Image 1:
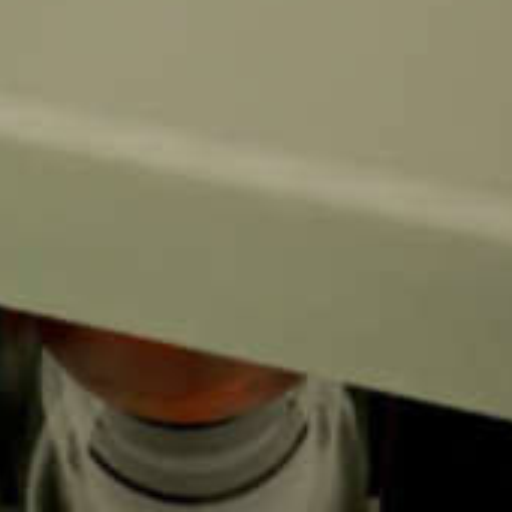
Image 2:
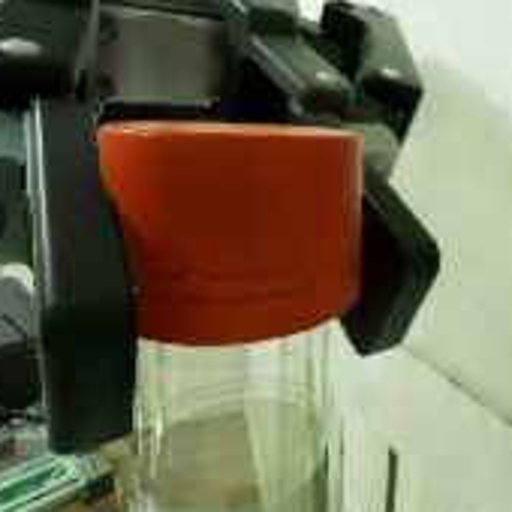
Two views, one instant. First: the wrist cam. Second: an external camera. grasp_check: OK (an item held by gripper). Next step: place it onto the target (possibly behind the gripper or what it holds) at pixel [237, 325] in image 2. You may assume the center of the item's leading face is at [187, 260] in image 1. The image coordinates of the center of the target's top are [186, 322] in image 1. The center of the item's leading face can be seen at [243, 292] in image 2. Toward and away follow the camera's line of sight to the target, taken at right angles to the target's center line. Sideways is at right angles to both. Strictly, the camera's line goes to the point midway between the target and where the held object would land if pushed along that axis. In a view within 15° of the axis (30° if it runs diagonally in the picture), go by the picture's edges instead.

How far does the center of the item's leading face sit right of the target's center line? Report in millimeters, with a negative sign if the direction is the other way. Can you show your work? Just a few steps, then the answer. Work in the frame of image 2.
Leading end at [243, 292], target at [237, 325]
Gap along the axis ≈ 6.4 mm
Pushed straight on, it lands at [244, 336]
Its miss has a component of 6.4 px right
Scale that way ≈ 7.49 px/mm
Offset = 6.4 / 7.49 = 0.9 mm
So: 0.9
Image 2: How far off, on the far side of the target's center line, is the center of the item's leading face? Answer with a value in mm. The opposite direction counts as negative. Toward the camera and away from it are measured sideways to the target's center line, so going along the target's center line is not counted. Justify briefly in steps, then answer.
Image 2: leading end at [243, 292], target at [237, 325]
Image 1: leading end at [187, 260], target at [186, 322]
Let g be the gap along the axis, d the offset away from image 2's camera, and s the offset to the right in image 2
s ≈ 0.8 mm
In image 2 it looks 4.3 mm out along the axis: 0.92 g + 0.39 d = 4.3
In image 1 it looks 5.8 mm out along the axis: 0.3 g - 0.88 d + 0.36 s = 5.8
Solving: g = 6.4 mm, d = -4.1 mm
So: -4.1
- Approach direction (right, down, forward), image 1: [0.07, 0.46, 0.89]
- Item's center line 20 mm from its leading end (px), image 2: [242, 146]
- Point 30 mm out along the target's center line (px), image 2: [236, 118]
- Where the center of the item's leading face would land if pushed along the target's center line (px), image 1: [189, 282]
